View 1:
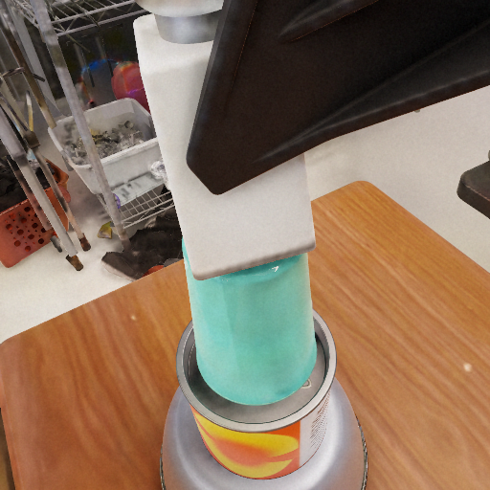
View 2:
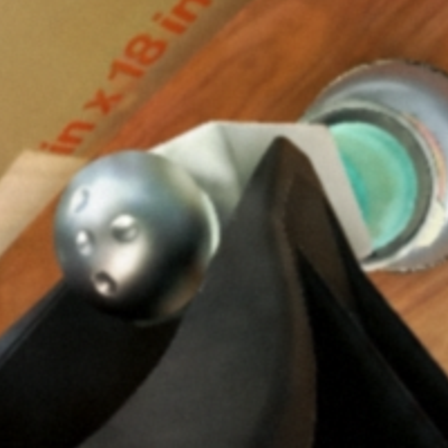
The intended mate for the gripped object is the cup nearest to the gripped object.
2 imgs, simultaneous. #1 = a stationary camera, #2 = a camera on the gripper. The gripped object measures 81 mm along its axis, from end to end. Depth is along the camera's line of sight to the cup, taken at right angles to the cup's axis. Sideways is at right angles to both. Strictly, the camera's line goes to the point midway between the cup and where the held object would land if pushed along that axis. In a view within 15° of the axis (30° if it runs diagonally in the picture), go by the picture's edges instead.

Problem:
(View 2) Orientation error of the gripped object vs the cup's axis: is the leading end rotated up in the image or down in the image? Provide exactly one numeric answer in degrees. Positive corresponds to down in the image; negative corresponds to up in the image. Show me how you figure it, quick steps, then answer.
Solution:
Leading end at [291, 211]
50 mm back along its center line: [195, 226]
If it were straight, that would be at [201, 242]
The difference has a component of 16.9 px up in the image
At about 5.49 px/mm, that's 16.9 / 5.49 = 3.1 mm
Its back end leans asin(3.1 / 50) = 4° that way, so its leading end points down in the image
Answer: +4
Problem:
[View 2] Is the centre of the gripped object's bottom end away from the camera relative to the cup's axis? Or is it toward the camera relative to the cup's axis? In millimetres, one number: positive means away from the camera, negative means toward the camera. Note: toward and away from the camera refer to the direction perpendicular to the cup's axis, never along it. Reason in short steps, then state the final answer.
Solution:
View 2: leading end at [291, 211], cup at [295, 208]
View 1: leading end at [243, 225], cup at [243, 232]
Let g be the gap along the axis, d the offset away from view 2's camera, and s the offset downward in view 2
s ≈ 0.2 mm
In view 2 it looks 1.1 mm out along the axis: 0.34 g + 0.94 d = 1.1
In view 1 it looks 2.1 mm out along the axis: 0.72 g - 0.69 d + 0.08 s = 2.1
Solving: g = 3.0 mm, d = 0.1 mm
Answer: +0.1
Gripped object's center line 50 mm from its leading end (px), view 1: [211, 64]
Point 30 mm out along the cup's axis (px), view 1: [233, 149]
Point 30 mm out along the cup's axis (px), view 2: [251, 224]
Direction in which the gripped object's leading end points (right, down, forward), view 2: [0.39, 0.06, 0.92]
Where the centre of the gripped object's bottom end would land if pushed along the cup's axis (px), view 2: [295, 209]
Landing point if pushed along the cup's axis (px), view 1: [243, 232]
